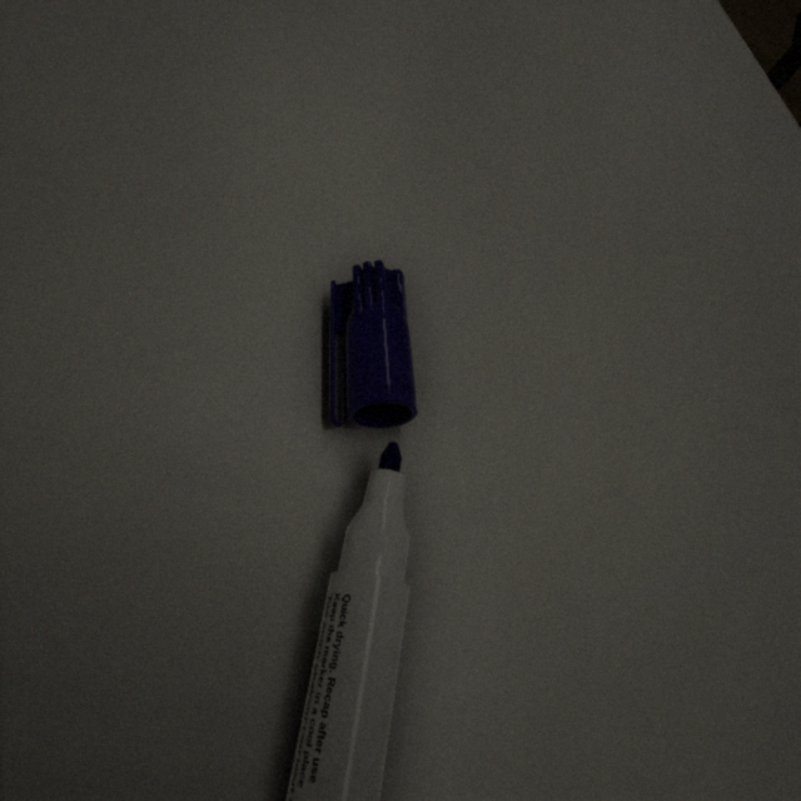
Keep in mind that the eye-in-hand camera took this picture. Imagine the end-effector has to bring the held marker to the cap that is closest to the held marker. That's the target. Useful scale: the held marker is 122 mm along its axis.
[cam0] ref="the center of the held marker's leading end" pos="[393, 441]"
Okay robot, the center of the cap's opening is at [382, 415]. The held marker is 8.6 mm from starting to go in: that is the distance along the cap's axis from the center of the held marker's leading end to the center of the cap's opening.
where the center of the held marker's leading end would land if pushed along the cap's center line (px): [391, 404]
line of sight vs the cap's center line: 65.9°
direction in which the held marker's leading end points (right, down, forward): [0.15, -0.88, 0.45]

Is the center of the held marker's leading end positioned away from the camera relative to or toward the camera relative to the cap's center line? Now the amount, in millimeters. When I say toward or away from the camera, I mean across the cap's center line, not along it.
toward, 5.4 mm

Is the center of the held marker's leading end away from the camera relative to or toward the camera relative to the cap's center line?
toward
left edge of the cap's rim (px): [353, 417]

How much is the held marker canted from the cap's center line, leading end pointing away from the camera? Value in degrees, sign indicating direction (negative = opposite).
1.5

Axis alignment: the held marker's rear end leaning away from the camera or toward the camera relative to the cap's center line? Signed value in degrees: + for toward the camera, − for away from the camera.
1.5

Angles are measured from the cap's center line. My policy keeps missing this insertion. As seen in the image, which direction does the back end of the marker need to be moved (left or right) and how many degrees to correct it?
Right, 12.5 degrees

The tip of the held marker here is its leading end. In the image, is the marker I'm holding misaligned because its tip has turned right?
Yes
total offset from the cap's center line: 5.8 mm
